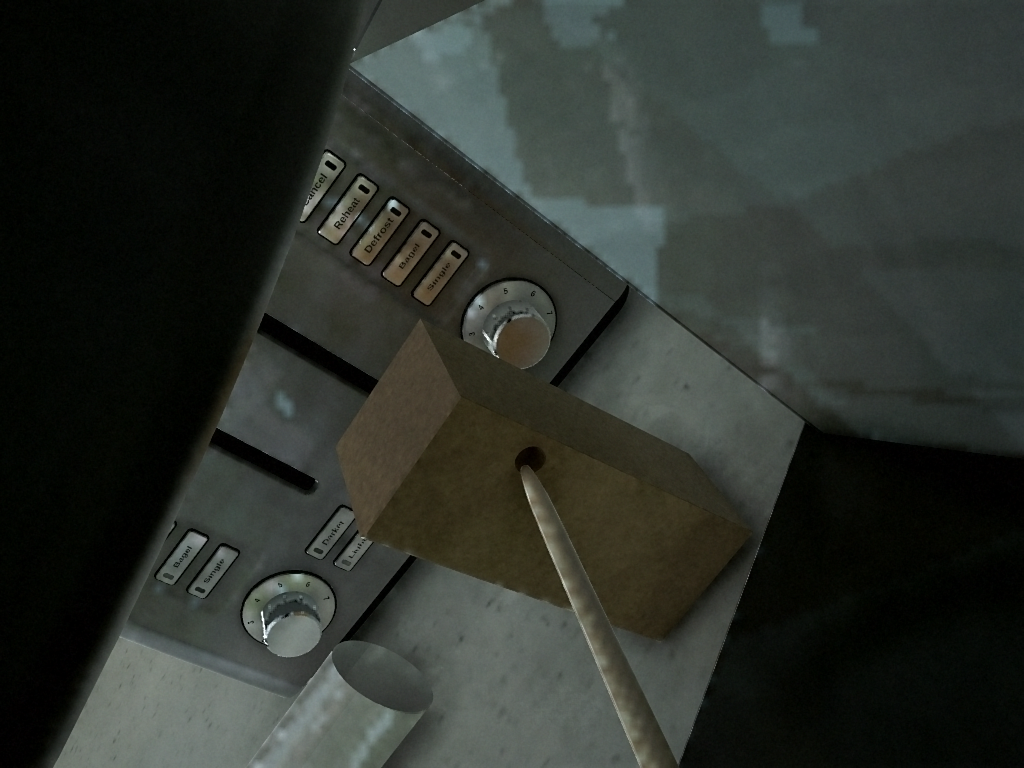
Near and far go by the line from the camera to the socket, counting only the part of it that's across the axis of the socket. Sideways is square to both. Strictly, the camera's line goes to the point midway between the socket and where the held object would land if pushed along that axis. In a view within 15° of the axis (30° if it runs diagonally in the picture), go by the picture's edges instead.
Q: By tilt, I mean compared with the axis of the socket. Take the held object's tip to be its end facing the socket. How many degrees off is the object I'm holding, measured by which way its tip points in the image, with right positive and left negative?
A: 3°

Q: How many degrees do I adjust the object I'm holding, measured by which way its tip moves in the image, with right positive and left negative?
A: -3°

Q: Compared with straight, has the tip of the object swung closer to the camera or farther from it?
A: farther

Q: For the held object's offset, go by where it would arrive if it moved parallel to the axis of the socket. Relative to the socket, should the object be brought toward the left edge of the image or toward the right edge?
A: It should be brought toward the right edge.

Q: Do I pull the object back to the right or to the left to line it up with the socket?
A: right

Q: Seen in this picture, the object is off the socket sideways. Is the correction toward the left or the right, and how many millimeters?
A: Toward the right, 2.3 mm
